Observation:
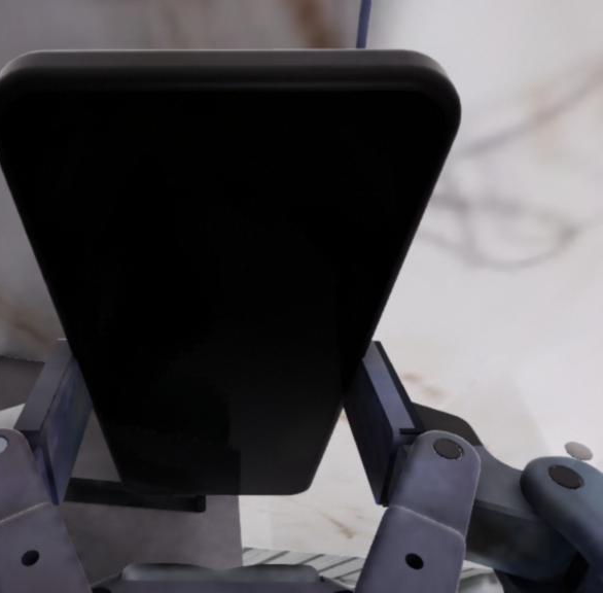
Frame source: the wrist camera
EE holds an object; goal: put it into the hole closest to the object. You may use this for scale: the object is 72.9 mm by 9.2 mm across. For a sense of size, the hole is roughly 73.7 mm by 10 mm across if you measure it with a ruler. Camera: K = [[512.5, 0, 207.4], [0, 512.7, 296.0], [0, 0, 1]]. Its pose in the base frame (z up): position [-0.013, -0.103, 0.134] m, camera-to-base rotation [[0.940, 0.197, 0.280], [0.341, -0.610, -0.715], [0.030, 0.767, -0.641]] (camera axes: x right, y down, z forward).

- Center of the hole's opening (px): (124, 494)
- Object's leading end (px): (216, 485)
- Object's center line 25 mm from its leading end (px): (216, 461)
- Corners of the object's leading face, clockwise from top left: (138, 474), (293, 475), (296, 497), (136, 496)
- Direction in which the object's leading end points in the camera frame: [0.01, 0.64, 0.77]
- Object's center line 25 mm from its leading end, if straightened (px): (240, 461)
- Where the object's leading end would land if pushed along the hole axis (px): (195, 505)
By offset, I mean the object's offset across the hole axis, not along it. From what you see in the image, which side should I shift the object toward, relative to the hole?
The left
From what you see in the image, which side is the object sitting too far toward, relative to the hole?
The right
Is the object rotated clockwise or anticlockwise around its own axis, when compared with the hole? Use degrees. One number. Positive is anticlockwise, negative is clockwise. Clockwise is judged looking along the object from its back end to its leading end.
-2
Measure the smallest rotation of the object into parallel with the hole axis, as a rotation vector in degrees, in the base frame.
[0, 0, -20]
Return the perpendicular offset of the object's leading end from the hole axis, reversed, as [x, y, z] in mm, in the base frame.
[-32.0, 0.0, -2.1]
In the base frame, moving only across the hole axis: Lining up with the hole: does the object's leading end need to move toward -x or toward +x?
-x
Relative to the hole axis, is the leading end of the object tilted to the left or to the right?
Right
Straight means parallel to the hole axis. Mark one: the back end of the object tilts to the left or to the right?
left
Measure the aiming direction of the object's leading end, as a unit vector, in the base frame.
[0.35, -0.94, 0.00]
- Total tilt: 20°
